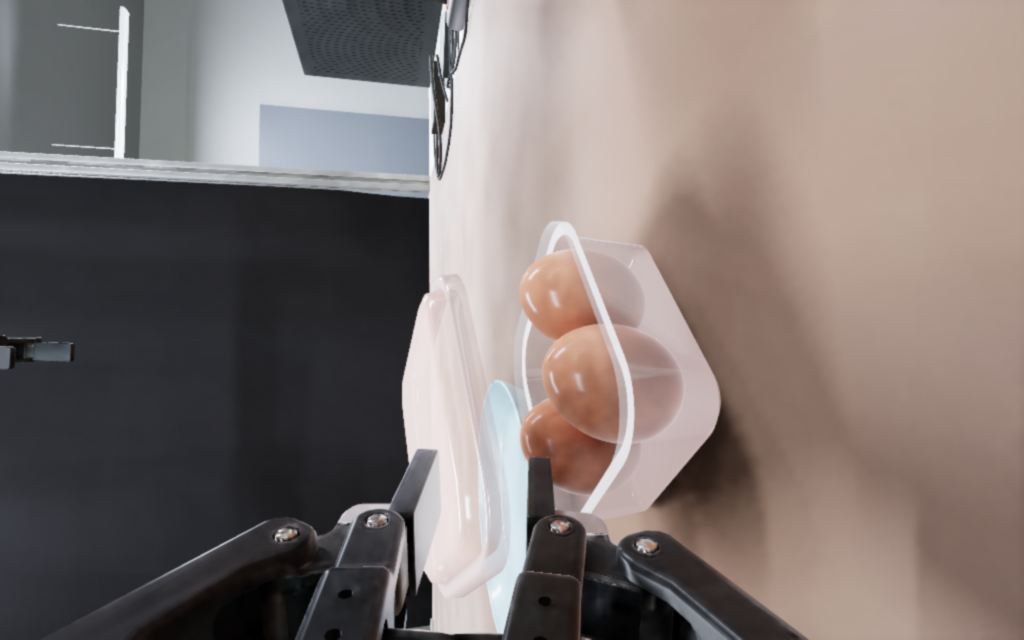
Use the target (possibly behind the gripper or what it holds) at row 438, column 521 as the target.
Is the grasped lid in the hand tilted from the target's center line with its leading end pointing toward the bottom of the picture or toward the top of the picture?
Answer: Up
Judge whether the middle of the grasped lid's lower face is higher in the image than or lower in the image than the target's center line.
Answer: Higher
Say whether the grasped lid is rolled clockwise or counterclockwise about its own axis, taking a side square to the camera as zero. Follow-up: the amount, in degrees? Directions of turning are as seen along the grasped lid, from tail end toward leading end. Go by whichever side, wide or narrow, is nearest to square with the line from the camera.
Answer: Counterclockwise, 20 degrees
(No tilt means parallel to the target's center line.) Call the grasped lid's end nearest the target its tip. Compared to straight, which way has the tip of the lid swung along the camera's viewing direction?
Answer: Away from the camera
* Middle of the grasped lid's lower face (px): (454, 437)
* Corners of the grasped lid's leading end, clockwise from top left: (457, 247), (523, 557), (452, 604), (420, 378)
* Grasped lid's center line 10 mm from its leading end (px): (428, 440)
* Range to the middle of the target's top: 20.7 cm
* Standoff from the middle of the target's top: 26.4 mm
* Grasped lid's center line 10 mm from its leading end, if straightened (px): (428, 439)
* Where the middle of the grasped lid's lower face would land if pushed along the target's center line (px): (521, 434)
